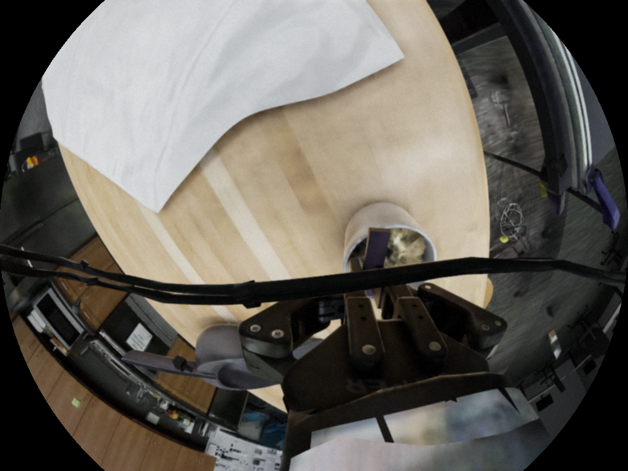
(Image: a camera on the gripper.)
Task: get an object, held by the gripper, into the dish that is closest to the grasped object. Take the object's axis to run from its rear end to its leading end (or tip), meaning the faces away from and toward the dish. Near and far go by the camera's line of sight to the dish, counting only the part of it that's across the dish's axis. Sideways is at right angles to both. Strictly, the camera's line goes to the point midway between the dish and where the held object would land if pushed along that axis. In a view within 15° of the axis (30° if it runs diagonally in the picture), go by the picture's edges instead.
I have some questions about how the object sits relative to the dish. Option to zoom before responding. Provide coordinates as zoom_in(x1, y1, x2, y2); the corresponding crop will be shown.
zoom_in(270, 170, 480, 380)
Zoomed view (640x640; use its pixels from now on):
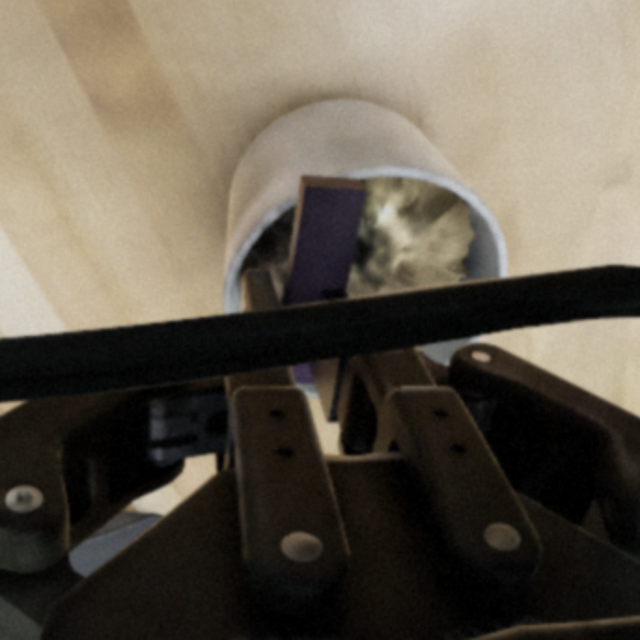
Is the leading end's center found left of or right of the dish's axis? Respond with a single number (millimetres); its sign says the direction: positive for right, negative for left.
-13.1
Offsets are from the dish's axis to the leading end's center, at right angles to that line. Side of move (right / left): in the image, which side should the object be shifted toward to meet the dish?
Right
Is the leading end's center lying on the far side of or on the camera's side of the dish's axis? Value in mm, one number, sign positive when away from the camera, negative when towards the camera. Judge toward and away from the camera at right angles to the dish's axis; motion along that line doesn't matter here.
-23.1
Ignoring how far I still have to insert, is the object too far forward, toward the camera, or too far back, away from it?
It's too far forward.
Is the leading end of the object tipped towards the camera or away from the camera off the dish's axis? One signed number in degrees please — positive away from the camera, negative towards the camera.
7
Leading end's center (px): (312, 279)
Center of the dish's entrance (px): (370, 300)
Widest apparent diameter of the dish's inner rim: 273 px
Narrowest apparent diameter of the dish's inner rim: 209 px
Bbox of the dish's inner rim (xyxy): [232, 177, 498, 396]
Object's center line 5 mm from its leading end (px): (316, 289)
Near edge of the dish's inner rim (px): (339, 183)
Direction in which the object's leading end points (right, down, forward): [0.09, -0.37, 0.93]
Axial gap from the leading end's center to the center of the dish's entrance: 12.7 mm
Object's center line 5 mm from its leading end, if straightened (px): (315, 291)
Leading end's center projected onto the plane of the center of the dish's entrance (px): (306, 250)
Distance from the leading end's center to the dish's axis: 26.5 mm
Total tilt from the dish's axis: 8°
